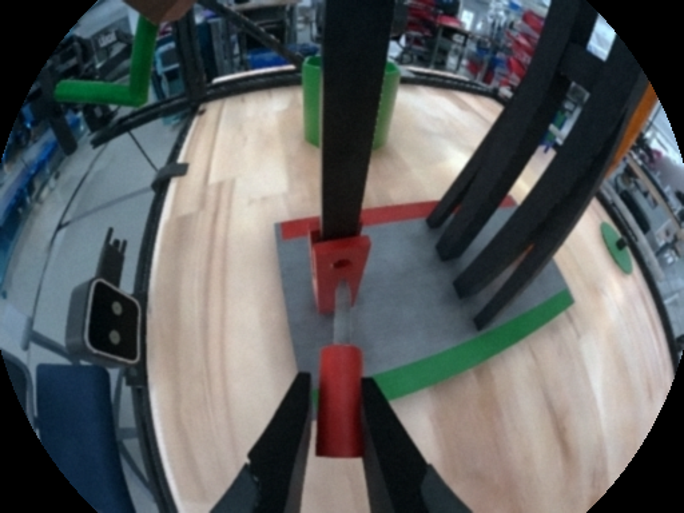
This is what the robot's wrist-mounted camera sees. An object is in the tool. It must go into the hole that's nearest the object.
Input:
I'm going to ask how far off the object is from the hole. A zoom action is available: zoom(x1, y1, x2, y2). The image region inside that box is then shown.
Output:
zoom(290, 220, 430, 360)
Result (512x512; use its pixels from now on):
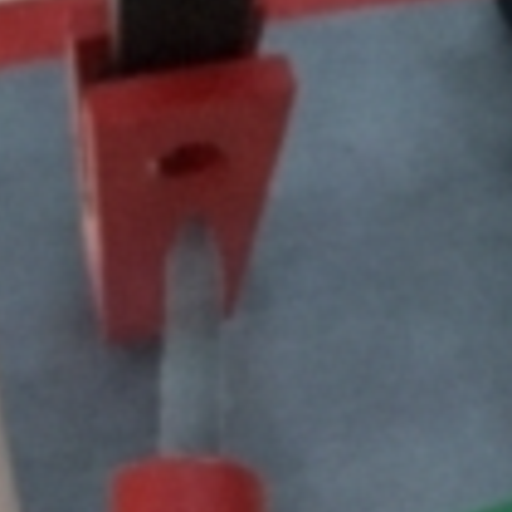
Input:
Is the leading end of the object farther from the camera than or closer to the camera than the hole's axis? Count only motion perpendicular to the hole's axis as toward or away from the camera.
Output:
Farther
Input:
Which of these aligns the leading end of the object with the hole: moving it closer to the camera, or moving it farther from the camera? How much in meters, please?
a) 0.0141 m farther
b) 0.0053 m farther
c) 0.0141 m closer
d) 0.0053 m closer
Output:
d
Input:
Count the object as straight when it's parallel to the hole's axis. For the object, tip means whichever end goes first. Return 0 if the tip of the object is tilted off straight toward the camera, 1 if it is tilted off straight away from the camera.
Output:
1
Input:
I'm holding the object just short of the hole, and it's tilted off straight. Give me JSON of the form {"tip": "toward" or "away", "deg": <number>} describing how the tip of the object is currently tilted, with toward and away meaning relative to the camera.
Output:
{"tip": "away", "deg": 17}
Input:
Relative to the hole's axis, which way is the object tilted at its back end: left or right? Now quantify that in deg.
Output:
13° left
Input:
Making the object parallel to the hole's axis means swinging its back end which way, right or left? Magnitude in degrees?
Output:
13° right
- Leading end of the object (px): (195, 217)
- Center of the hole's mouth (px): (190, 165)
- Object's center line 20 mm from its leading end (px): (192, 368)
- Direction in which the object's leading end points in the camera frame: [0.02, -0.70, 0.71]
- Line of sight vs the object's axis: 50°
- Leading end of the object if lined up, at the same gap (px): (199, 195)
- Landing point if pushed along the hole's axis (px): (187, 188)
